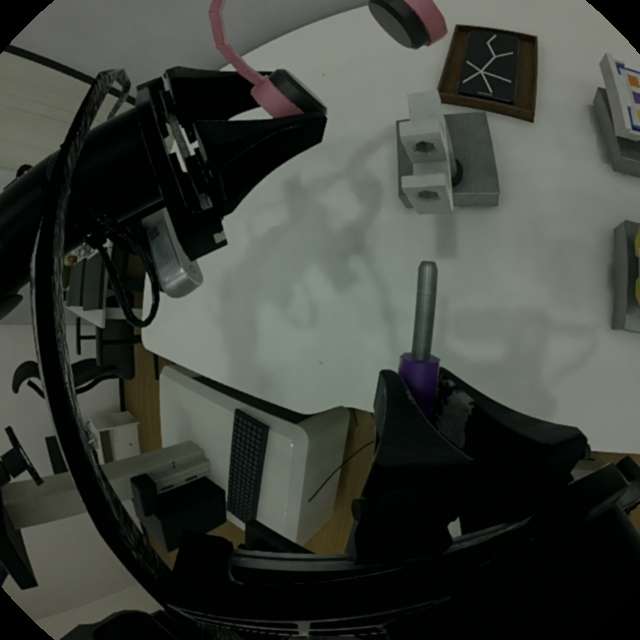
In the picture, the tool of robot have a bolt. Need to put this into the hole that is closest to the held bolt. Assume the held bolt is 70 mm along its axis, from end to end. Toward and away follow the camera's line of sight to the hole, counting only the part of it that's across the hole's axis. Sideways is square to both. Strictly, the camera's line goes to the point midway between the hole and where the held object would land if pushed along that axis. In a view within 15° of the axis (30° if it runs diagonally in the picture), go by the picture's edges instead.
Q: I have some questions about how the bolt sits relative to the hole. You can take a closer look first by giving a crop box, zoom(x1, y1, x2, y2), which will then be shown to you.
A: zoom(310, 140, 570, 400)
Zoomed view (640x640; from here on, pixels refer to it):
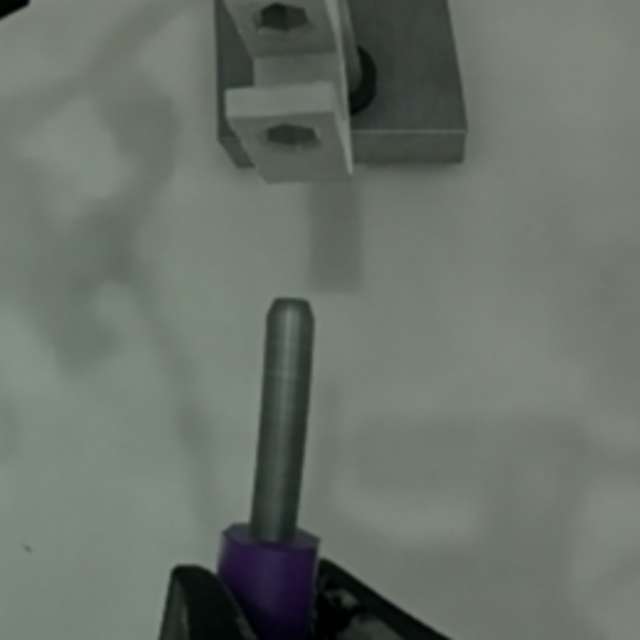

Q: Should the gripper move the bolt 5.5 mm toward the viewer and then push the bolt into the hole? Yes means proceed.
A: No. That move goes the wrong way. Swing the bolt's rear end 8° toward the viewer, pivoting on its leading end. Move the bolt 5.5 mm away from the viewer. Then push it straight in.
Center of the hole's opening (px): (289, 138)
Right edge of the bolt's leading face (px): (312, 300)
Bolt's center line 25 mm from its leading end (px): (280, 456)
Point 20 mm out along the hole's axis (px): (291, 247)
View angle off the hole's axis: 66°
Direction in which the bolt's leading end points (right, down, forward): [0.04, -0.99, -0.16]
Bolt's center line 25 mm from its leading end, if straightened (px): (284, 458)
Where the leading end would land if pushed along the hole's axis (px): (289, 125)
